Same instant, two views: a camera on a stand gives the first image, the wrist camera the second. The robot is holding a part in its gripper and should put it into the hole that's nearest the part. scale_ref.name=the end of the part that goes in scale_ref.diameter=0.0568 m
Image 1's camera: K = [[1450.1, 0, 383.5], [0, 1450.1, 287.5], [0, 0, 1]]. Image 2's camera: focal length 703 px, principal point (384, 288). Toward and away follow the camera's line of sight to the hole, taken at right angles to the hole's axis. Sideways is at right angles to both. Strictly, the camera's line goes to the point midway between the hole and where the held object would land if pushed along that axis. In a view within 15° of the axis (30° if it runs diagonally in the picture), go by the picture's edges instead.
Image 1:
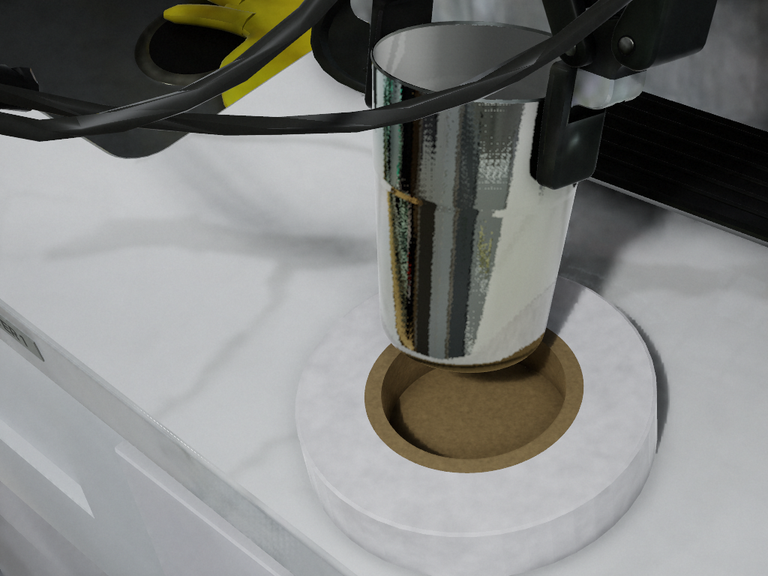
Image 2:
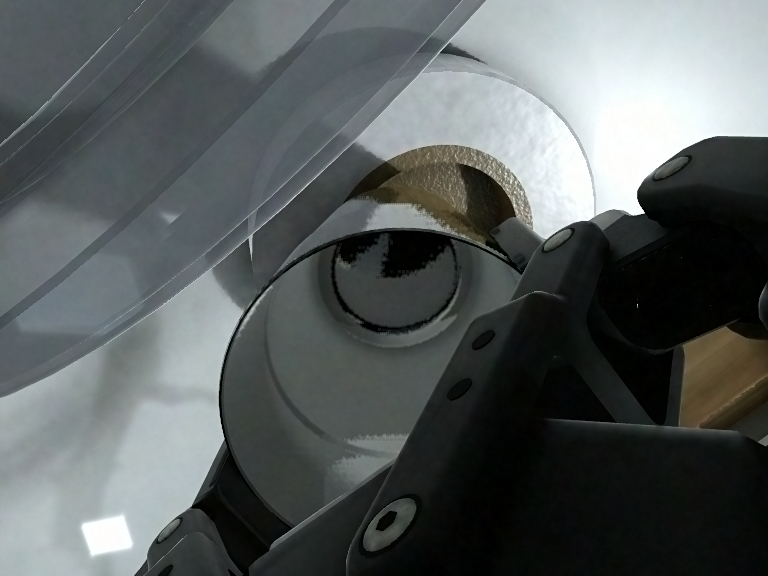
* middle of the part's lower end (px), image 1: (461, 337)
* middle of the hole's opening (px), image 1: (472, 387)
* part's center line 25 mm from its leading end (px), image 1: (466, 271)
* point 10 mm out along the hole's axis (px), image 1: (470, 367)
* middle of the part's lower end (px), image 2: (395, 267)
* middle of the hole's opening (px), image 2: (432, 249)
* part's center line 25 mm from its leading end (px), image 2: (396, 291)
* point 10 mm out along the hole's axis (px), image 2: (441, 263)
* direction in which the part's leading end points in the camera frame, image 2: [0.00, -0.30, 0.95]
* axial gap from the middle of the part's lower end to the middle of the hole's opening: 8.9 mm
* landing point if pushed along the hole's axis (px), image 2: (388, 255)
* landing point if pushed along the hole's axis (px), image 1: (463, 355)

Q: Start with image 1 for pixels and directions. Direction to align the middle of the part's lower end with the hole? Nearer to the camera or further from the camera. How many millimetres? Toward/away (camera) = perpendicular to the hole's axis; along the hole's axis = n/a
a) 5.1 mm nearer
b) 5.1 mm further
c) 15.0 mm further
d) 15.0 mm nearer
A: d

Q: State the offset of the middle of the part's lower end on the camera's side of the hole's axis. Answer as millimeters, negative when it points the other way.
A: -15.0

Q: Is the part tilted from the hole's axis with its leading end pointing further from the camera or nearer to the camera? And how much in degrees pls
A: 14 deg nearer

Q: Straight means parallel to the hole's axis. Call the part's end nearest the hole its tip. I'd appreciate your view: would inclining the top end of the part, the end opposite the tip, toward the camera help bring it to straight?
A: Yes

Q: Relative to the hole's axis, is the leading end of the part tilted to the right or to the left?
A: left

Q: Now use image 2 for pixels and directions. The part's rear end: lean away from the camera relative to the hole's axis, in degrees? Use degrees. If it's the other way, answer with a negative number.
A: -16

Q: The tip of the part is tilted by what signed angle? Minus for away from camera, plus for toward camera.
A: -16°

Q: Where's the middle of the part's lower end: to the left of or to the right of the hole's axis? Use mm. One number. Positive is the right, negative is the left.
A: -13.5
